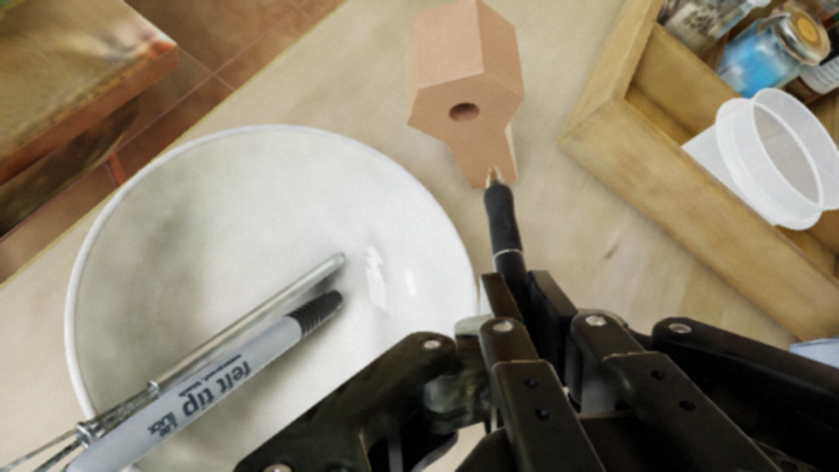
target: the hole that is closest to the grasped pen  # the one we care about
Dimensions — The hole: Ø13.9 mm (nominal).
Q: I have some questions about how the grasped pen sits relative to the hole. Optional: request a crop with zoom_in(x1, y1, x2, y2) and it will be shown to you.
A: zoom_in(330, 60, 620, 350)
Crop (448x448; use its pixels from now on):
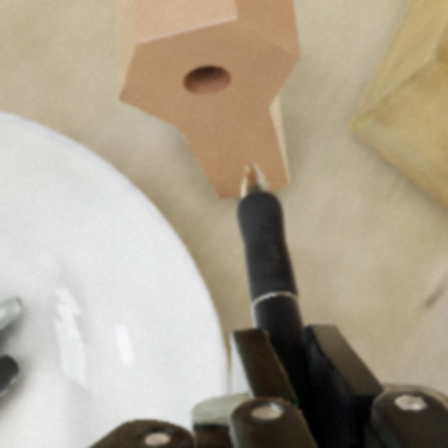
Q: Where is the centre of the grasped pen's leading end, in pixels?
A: (251, 166)
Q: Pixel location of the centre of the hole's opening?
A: (207, 80)
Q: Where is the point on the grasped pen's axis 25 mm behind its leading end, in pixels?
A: (263, 236)
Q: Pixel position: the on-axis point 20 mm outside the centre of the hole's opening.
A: (212, 140)
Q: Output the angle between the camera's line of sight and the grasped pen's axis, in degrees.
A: 45
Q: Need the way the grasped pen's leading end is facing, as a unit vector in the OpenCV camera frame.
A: [-0.03, -0.79, 0.61]
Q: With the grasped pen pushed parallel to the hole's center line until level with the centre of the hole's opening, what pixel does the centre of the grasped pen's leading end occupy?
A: (240, 71)
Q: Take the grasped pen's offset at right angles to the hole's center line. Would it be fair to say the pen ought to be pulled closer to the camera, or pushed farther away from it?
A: pushed
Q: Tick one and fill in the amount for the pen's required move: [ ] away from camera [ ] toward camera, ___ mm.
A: Away from camera, 2.1 mm
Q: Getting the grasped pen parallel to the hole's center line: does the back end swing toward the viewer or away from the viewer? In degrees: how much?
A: 16° away
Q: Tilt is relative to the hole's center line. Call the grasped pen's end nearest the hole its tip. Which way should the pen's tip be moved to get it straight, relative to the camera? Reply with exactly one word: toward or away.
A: toward
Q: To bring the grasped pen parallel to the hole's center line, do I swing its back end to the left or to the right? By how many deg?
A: 2° left
